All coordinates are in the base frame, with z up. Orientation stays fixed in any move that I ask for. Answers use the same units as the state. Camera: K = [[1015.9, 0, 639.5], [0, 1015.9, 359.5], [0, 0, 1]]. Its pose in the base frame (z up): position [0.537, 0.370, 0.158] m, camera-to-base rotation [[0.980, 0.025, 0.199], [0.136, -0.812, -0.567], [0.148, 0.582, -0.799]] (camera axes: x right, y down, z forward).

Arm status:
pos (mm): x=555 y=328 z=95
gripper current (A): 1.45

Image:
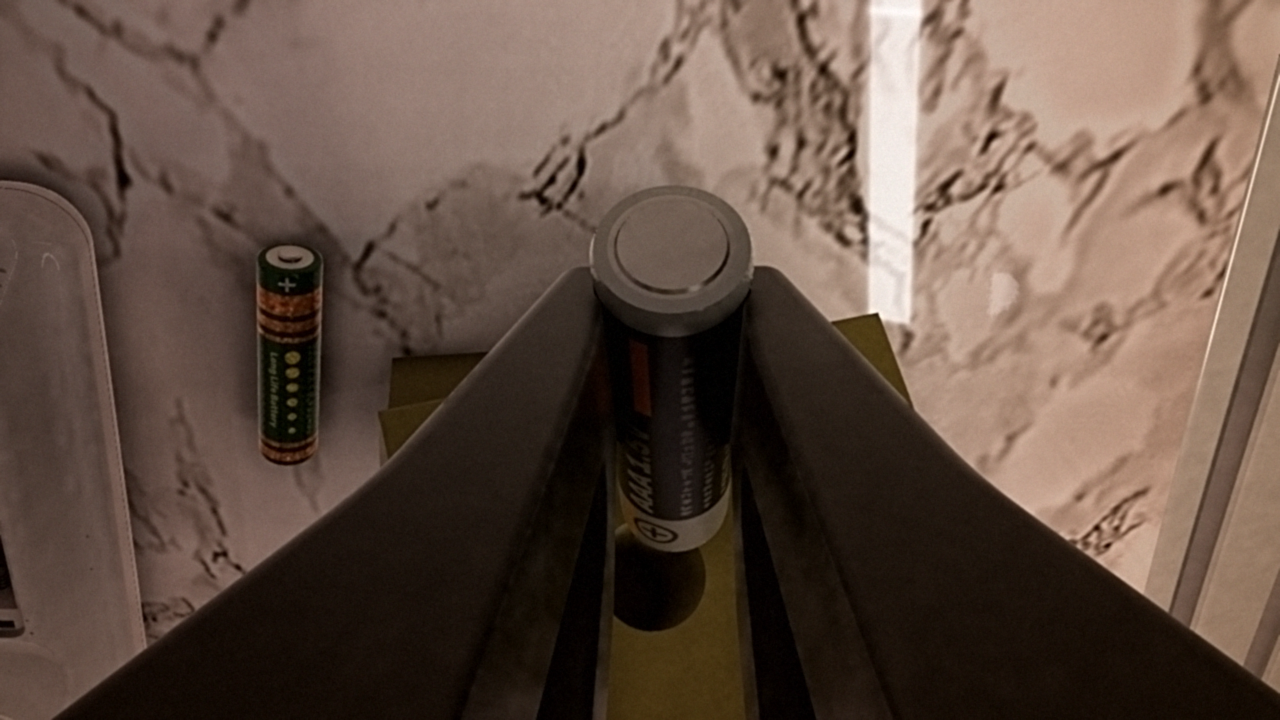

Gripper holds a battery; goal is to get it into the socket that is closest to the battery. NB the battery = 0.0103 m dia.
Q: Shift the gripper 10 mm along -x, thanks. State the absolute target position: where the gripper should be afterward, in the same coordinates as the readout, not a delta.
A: x=545 y=328 z=95
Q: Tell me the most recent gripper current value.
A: 1.45 A
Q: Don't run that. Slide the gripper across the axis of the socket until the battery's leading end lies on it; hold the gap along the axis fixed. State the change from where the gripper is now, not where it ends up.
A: x=3 y=-2 z=3
